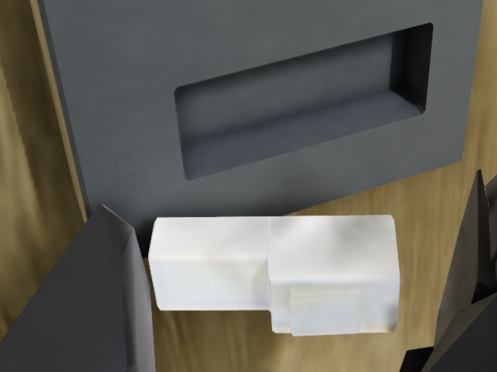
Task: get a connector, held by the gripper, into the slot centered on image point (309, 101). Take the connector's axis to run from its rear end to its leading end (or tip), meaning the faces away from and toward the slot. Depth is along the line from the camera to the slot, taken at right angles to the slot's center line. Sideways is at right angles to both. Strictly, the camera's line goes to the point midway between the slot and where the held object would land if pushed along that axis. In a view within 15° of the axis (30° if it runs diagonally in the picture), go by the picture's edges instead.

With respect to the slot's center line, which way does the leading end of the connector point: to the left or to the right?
Right

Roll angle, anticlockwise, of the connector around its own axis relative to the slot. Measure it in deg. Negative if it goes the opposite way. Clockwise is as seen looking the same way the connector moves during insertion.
0.7

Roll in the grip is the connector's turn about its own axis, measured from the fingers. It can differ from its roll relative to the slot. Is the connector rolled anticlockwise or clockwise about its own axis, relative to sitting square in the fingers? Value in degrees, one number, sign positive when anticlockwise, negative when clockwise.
1.1

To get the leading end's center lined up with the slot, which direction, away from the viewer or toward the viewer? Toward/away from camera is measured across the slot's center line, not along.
Toward

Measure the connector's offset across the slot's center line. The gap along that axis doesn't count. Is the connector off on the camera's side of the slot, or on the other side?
the other side
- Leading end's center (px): [275, 242]
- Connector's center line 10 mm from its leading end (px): [272, 315]
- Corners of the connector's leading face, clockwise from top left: [154, 215], [393, 212], [390, 268], [164, 270]
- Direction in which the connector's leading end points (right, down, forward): [0.03, -0.62, 0.79]
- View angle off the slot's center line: 44.2°
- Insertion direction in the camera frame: [-0.36, -0.57, 0.74]
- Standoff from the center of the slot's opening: 7.8 mm
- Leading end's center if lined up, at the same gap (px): [338, 144]
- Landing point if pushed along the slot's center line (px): [251, 196]
